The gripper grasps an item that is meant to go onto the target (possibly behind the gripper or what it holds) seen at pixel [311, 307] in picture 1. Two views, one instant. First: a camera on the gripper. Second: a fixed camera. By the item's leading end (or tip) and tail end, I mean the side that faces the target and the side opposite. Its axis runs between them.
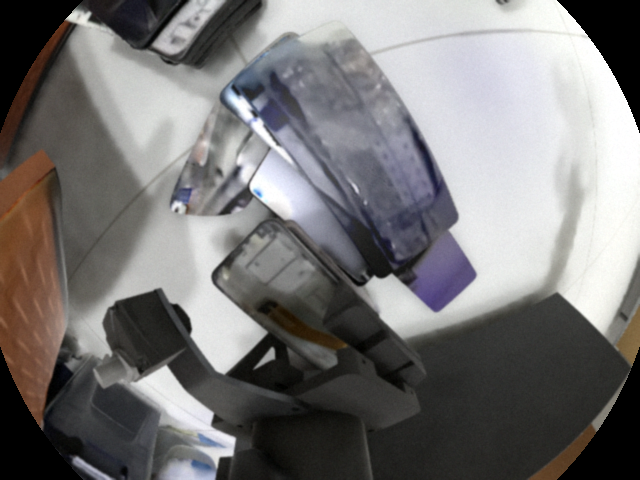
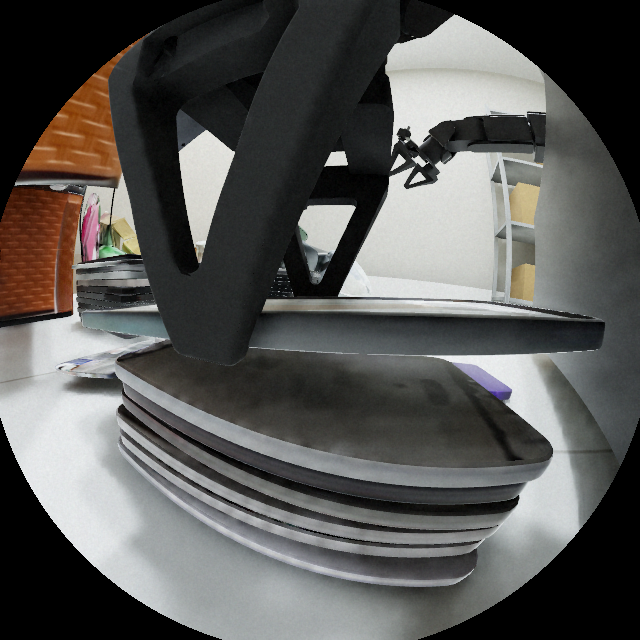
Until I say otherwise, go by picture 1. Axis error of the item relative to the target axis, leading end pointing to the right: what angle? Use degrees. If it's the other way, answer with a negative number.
4
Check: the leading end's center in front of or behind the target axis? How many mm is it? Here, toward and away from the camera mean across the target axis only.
4 mm in front
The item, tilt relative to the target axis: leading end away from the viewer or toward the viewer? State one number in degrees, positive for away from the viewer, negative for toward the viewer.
4
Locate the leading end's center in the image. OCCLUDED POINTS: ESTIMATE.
(311, 316)
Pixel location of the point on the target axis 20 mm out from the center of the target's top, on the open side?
(312, 323)
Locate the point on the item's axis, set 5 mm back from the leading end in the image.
(311, 319)
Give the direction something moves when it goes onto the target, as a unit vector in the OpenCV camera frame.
[-0.05, -0.40, 0.91]
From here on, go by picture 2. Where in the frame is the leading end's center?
(294, 318)
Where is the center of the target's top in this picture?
(298, 368)
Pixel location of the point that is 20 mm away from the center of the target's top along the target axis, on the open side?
(303, 306)
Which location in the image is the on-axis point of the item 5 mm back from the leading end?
(293, 303)
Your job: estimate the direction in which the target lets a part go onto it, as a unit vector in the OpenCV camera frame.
[-0.08, 0.99, 0.15]
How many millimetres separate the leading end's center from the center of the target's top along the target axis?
16 mm
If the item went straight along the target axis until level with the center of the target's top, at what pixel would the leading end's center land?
(291, 364)
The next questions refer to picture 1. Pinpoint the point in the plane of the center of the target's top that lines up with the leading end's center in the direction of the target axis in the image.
(311, 304)
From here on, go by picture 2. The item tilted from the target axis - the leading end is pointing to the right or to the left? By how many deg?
5 deg right
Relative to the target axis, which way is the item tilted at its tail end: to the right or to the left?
left
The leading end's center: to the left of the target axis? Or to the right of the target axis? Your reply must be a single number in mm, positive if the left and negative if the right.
3
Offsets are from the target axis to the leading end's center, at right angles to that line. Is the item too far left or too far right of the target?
left
